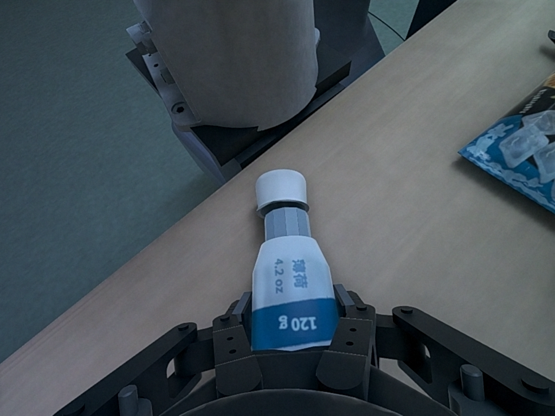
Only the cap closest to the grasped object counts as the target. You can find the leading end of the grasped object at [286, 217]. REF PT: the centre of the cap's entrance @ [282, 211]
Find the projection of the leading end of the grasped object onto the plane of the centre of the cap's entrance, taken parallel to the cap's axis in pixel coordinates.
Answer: [285, 211]

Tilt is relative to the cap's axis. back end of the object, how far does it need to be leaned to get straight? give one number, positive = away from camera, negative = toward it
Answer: +6°

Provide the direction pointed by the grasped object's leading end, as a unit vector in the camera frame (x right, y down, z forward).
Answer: [-0.06, -0.86, 0.50]

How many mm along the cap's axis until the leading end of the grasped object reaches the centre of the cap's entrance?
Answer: 5.6 mm

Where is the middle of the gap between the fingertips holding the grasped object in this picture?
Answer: [294, 305]

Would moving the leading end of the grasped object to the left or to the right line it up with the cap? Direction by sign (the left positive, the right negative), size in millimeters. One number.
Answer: 2.2

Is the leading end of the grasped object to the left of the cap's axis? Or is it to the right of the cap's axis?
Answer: right

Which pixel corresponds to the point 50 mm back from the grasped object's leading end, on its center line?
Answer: [292, 286]

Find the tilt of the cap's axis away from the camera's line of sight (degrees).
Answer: 67°
